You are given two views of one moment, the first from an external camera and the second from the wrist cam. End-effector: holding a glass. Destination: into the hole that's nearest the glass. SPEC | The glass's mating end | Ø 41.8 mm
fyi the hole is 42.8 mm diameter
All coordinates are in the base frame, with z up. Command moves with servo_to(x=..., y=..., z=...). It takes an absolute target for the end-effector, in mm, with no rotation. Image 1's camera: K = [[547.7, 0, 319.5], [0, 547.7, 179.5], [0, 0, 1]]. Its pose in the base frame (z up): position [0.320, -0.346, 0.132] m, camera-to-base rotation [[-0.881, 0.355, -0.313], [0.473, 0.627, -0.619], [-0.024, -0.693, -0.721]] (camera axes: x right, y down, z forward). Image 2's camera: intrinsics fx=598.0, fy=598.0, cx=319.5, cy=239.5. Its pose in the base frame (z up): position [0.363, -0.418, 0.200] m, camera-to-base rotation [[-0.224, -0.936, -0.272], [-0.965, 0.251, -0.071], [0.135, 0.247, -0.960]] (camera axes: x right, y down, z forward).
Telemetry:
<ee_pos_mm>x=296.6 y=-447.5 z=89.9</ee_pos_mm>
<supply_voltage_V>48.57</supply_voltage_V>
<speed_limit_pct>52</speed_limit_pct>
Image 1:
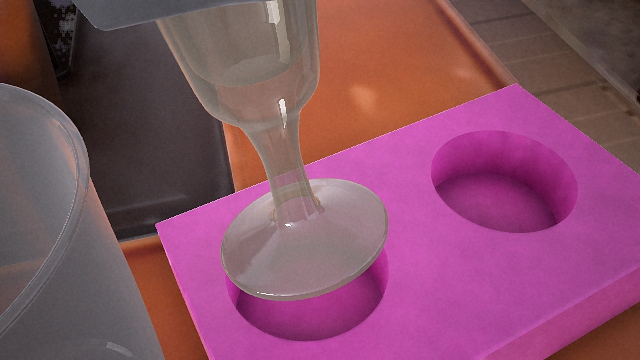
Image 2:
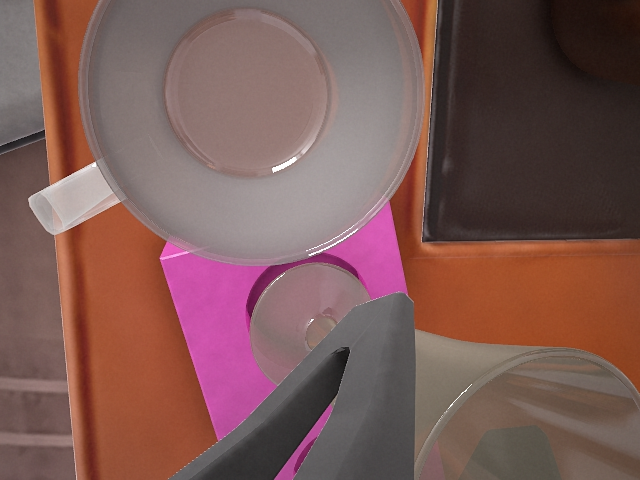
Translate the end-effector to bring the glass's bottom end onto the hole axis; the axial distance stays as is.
servo_to(x=296.4, y=-447.8, z=89.9)
